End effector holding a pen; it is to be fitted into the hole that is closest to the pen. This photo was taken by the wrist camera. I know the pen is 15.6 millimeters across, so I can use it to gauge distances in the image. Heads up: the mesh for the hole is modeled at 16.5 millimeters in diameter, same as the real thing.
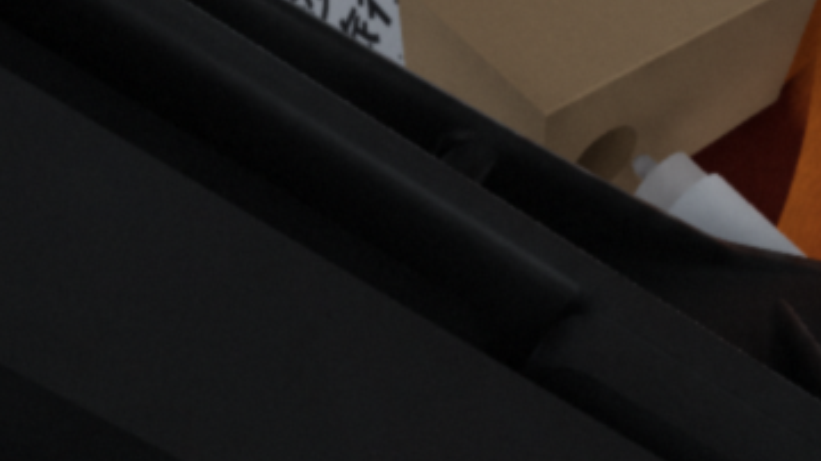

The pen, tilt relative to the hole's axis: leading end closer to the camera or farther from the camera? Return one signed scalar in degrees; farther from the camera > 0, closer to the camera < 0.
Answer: -4
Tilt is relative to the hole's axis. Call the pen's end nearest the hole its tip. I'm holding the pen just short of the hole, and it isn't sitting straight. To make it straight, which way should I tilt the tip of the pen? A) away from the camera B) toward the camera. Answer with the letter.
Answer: A
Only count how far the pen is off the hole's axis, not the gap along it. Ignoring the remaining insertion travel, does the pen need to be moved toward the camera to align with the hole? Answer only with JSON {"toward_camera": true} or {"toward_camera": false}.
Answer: {"toward_camera": true}
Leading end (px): (635, 157)
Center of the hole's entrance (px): (602, 162)
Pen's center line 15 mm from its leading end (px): (694, 213)
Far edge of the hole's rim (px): (617, 175)
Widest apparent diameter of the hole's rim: 94 px
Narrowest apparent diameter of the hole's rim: 40 px
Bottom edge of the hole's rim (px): (570, 197)
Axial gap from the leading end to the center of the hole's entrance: 3 mm
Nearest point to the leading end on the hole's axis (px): (614, 173)
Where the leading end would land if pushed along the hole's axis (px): (623, 146)
